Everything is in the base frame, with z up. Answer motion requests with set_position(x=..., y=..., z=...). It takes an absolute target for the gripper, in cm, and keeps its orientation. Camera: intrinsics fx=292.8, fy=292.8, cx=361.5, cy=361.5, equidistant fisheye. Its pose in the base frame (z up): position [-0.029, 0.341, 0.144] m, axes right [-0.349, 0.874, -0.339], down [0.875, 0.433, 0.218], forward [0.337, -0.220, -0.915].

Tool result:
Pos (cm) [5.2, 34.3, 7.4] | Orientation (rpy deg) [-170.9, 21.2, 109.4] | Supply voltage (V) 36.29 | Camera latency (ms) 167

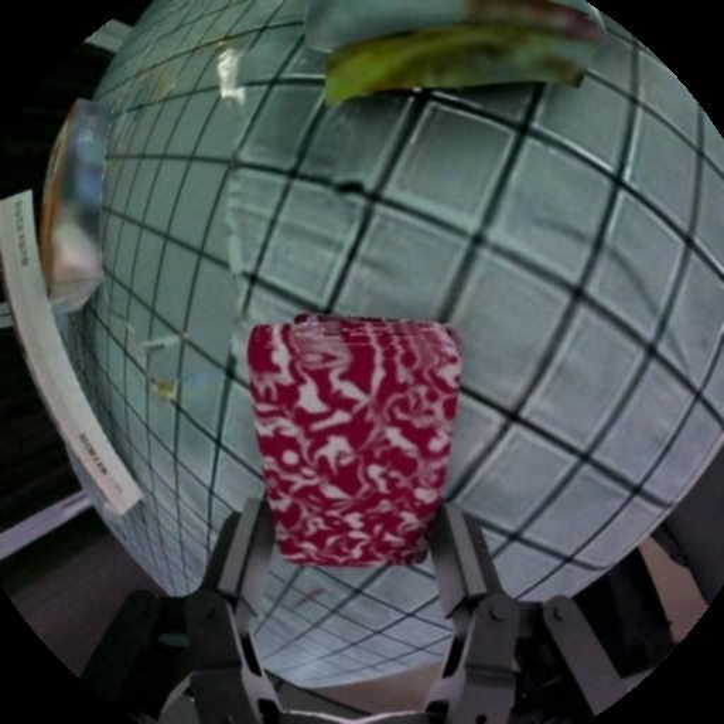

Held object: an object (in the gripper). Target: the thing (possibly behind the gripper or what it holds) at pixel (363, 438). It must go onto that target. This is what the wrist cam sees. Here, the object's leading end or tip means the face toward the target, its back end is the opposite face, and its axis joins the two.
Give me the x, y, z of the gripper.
[5.2, 34.3, 7.4]
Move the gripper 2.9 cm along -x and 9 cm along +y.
set_position(x=2.3, y=43.3, z=7.4)
